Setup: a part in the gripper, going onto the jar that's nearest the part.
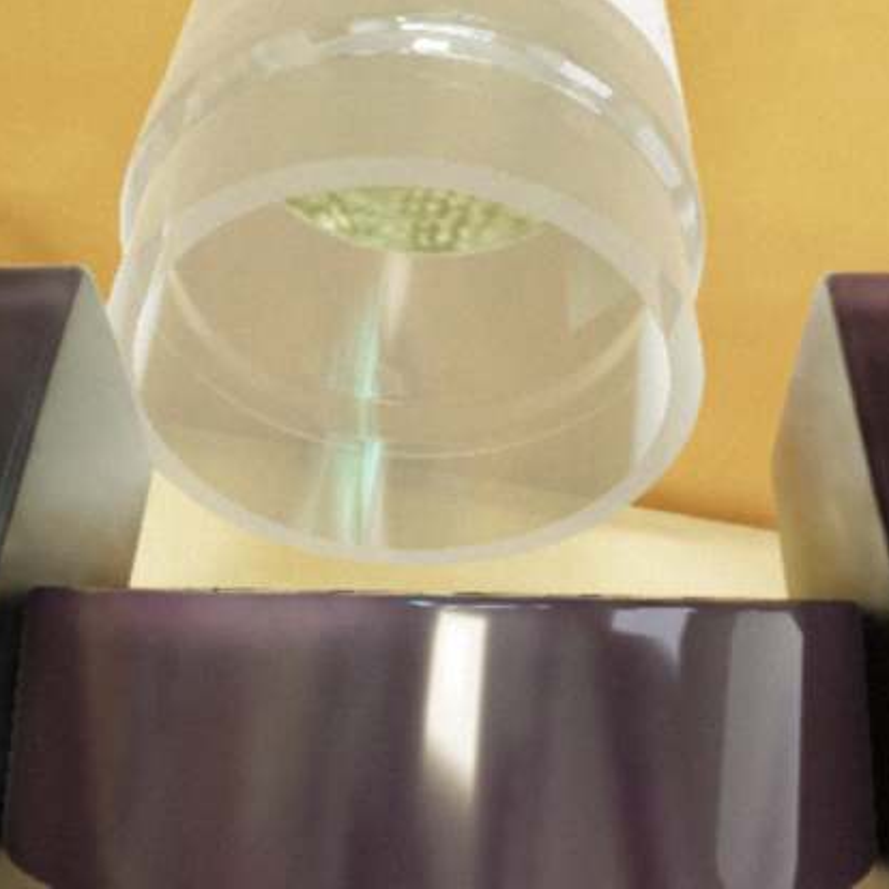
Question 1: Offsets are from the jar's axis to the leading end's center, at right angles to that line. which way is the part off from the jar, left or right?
right
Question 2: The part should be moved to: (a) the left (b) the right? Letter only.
a
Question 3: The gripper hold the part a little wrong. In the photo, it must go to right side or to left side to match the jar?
Left side
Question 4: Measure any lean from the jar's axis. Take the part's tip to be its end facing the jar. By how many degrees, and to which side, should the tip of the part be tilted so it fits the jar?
2° to the right
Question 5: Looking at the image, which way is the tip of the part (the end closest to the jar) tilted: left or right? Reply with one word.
left
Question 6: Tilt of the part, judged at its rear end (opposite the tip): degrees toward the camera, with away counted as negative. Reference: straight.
-33°
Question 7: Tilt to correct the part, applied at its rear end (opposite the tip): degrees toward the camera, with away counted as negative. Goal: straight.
33°
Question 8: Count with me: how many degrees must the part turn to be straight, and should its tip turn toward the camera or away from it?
33 degrees, away from the camera.
